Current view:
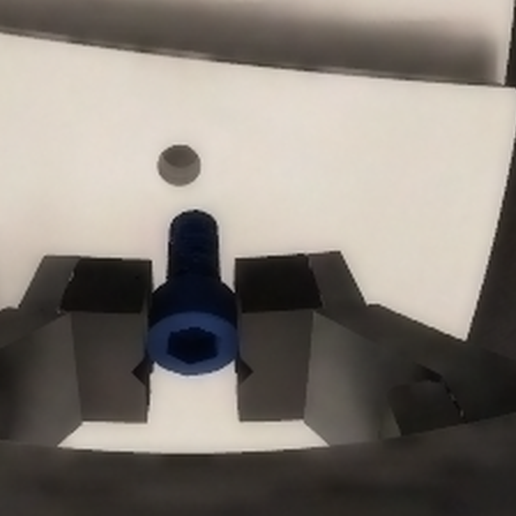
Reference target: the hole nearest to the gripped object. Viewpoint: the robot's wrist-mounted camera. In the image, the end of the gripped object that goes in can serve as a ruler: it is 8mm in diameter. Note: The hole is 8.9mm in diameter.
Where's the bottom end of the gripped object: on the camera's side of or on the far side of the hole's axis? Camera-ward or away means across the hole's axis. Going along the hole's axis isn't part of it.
far side

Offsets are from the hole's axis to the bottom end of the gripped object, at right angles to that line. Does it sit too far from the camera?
Yes.

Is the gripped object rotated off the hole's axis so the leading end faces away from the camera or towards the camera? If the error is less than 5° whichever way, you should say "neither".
towards

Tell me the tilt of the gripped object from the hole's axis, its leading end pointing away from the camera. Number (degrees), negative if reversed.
-12.7

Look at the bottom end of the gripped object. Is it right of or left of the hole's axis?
right
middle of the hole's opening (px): (179, 165)
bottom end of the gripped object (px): (193, 227)
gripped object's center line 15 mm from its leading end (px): (193, 283)
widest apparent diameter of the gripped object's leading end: 49 px
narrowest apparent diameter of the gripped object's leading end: 39 px
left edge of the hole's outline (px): (157, 164)
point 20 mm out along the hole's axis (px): (176, 196)
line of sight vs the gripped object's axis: 34.6°
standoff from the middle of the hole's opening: 28.8 mm
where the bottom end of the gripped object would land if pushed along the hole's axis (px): (194, 177)
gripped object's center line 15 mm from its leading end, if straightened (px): (193, 265)
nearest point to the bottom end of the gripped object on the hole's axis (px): (175, 213)
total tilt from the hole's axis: 12.8°
